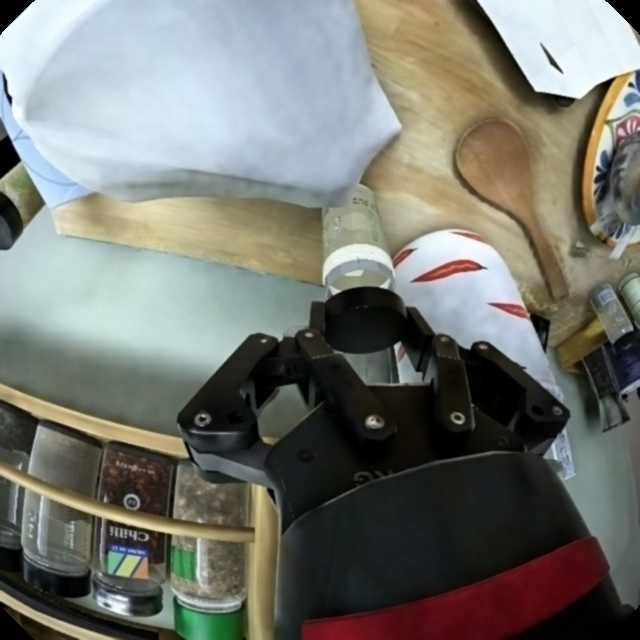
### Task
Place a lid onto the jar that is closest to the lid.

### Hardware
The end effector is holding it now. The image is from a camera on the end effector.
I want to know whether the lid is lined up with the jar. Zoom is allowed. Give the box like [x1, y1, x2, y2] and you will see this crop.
[300, 220, 430, 350]
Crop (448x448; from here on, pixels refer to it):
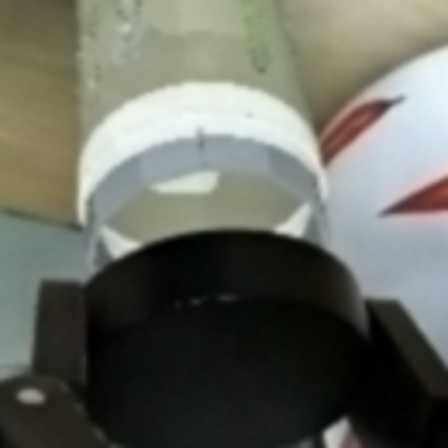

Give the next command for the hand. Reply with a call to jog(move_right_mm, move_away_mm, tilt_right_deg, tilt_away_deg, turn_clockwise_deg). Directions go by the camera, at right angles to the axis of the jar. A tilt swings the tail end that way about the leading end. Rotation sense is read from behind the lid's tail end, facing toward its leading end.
jog(0.2, 1.9, -1, 0, 0)

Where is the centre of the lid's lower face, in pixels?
[215, 325]

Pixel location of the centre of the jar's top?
[209, 252]

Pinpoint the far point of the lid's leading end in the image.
[223, 403]

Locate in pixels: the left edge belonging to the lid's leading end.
[67, 342]

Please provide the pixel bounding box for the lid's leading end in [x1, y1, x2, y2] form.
[66, 228, 362, 403]

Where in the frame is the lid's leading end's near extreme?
[204, 227]

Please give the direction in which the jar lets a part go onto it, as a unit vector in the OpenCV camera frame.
[0.00, -0.82, 0.57]

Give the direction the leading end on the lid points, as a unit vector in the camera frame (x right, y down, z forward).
[-0.01, -0.82, 0.57]

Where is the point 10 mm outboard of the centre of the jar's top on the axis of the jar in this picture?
[213, 296]

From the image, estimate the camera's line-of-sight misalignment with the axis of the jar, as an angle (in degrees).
50.3 deg

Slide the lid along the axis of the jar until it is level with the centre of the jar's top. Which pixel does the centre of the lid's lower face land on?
[206, 245]

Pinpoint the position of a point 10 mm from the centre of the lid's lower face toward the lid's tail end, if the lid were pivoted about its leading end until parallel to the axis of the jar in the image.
[220, 375]
